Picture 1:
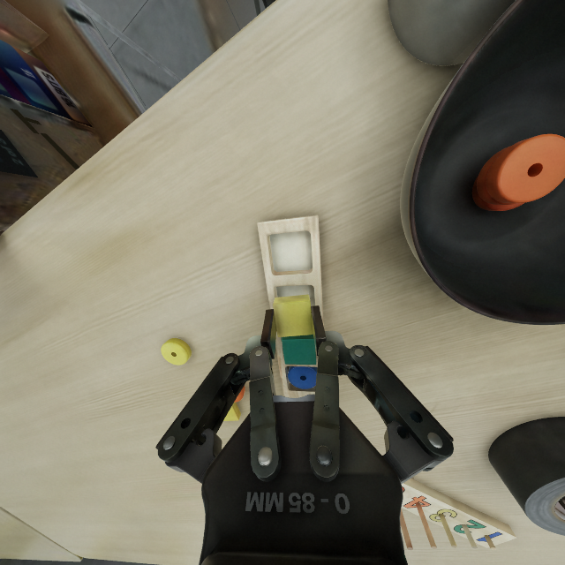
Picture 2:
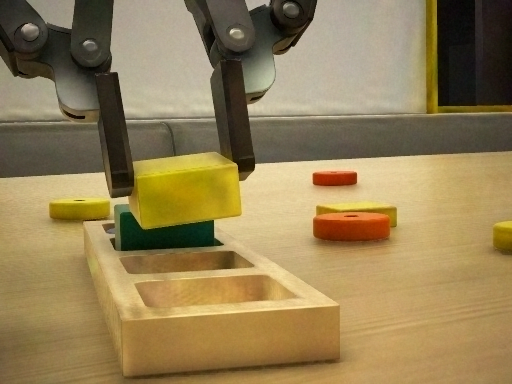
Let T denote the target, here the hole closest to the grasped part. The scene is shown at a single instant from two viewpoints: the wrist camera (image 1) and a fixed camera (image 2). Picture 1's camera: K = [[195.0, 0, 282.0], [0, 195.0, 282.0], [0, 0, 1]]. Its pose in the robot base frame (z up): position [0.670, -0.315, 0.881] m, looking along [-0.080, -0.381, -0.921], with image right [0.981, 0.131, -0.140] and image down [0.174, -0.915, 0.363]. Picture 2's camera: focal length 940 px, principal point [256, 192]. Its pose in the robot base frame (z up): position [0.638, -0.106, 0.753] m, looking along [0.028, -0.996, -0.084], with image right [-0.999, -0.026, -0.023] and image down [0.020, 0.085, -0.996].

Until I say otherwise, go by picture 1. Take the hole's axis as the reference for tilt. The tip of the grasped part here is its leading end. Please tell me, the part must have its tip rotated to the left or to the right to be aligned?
To the right.

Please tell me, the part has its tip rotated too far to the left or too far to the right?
Too far to the left.

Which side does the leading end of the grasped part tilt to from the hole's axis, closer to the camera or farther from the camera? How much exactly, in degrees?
6 deg farther

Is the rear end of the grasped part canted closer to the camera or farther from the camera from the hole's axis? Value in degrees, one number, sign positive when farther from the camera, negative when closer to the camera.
-6

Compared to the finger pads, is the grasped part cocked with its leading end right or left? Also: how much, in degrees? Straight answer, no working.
0 deg
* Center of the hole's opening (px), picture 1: [295, 303]
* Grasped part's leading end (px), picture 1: [293, 311]
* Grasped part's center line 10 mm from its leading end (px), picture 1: [293, 316]
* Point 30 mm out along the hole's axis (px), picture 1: [292, 319]
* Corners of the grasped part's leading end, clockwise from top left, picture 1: [274, 297], [308, 293], [312, 325], [279, 328]
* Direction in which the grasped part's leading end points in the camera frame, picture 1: [0.06, -0.28, 0.96]
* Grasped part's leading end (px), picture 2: [184, 214]
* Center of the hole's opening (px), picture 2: [184, 261]
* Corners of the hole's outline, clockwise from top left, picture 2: [117, 256], [233, 249], [257, 267], [127, 274]
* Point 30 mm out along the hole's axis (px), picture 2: [181, 169]
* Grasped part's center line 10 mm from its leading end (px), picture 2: [180, 183]
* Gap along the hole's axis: 15.4 mm
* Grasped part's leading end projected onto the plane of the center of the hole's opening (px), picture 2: [185, 261]
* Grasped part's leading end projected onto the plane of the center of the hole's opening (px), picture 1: [294, 303]
